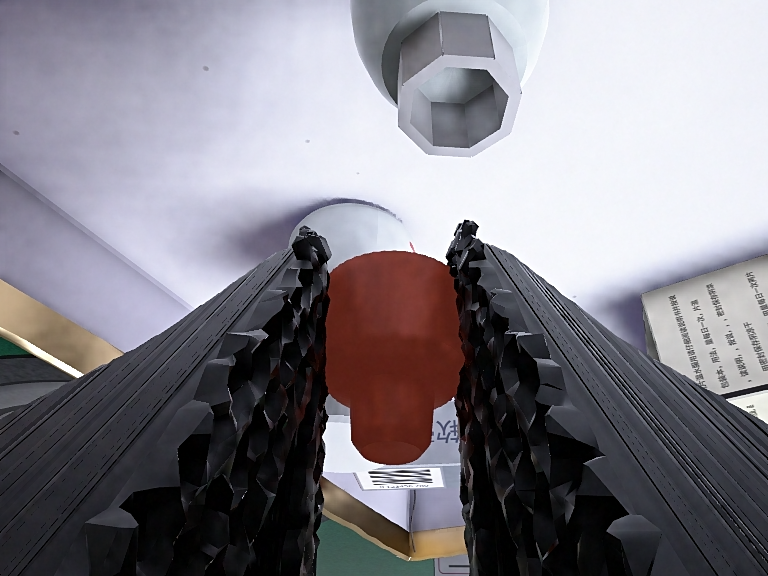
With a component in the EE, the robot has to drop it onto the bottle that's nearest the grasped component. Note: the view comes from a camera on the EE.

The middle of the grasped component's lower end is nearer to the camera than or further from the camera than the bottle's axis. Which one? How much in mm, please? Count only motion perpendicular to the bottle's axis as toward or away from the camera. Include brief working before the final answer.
Leading end at [393, 297], bottle at [458, 110]
Gap along the axis ≈ 11.4 mm
Pushed straight on, it lands at [394, 233]
Its miss has a component of 120.0 px further from the camera
Scale that way ≈ 5.96 px/mm
Offset = 120.0 / 5.96 = 20.1 mm
So: further, 20.1 mm

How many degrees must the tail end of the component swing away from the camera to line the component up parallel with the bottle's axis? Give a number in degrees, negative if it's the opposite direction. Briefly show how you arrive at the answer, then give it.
If it were straight, the component would be seen about 52° from end-on
It's seen about 53° from end-on
Its tail end leans 53 - 52 = 1° further from the camera, so its leading end points nearer to the camera
So: -1

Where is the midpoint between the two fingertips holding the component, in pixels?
[394, 279]

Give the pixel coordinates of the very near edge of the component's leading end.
[388, 249]

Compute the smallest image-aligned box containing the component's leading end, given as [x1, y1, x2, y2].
[320, 249, 466, 337]

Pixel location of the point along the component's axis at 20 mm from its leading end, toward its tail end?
[391, 444]

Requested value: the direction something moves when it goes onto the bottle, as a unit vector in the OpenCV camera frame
[0.03, -0.78, 0.62]

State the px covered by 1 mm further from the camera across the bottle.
7.4

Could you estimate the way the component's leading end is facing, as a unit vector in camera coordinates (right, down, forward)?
[0.02, -0.79, 0.61]

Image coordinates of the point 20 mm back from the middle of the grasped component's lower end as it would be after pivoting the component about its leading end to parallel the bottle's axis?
[390, 443]

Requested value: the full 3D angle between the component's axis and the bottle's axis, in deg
1 degree
